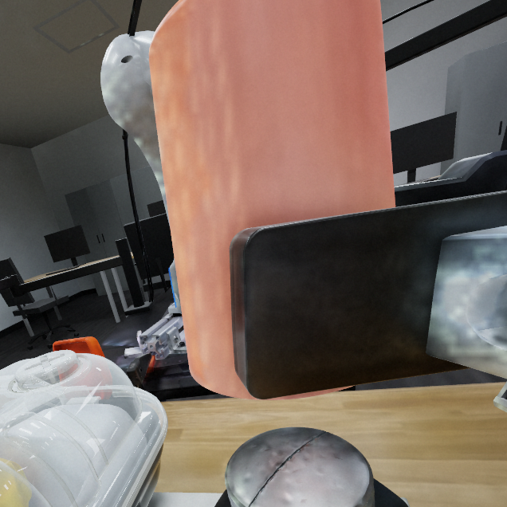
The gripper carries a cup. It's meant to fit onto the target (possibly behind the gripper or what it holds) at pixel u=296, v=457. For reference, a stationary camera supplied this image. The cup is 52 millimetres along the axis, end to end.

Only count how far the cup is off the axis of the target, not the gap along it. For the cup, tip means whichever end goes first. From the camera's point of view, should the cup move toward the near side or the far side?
Toward the near side.

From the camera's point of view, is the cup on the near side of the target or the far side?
The far side.
